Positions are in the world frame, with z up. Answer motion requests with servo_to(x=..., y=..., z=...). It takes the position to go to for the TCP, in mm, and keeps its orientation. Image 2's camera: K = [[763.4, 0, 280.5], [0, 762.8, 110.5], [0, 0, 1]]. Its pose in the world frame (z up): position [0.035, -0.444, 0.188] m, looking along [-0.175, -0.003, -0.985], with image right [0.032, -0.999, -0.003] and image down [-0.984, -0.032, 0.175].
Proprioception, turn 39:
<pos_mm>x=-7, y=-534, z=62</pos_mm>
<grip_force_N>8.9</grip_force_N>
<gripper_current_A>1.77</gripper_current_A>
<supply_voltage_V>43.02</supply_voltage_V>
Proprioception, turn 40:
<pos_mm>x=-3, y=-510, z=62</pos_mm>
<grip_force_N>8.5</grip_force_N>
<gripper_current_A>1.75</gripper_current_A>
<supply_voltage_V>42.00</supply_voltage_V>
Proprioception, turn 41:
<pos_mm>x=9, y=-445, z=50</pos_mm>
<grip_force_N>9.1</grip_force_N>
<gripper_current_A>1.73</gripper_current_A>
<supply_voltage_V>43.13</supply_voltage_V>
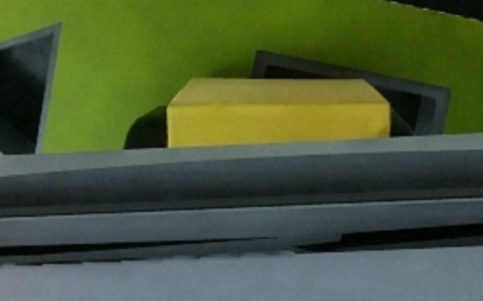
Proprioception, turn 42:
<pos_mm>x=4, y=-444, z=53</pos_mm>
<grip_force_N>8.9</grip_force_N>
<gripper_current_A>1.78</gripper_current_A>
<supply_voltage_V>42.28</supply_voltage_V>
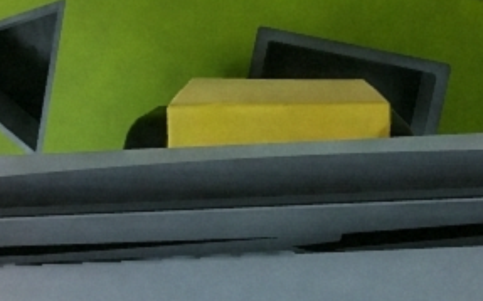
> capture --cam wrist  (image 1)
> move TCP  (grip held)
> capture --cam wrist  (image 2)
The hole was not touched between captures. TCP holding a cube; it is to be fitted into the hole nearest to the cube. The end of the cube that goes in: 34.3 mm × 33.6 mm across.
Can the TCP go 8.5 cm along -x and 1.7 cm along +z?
servo_to(x=-81, y=-444, z=70)
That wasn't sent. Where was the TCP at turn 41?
x=9, y=-445, z=50
